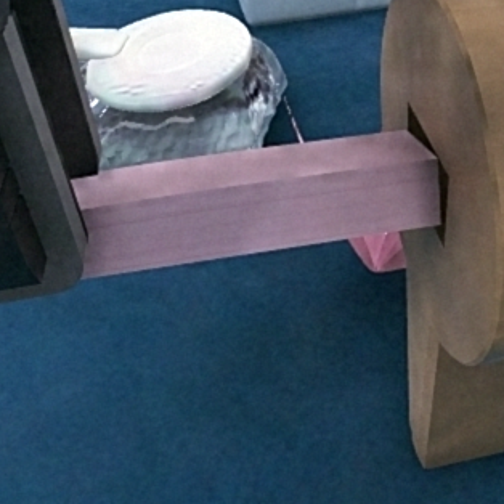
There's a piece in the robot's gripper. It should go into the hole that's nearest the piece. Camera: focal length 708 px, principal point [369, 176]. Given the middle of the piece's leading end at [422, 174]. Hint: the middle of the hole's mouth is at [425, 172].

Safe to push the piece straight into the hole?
No. Twist the piece 19° clockwise, as seen from its back end. Then slide it straight in.
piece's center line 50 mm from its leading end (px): [109, 217]
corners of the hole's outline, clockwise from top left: [408, 101], [449, 176], [444, 249], [406, 169]
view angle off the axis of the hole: 75°
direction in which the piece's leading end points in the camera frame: [0.98, -0.13, 0.17]
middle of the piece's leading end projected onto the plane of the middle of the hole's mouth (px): [425, 173]
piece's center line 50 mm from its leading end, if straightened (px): [110, 222]
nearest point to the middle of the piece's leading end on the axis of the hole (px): [422, 173]
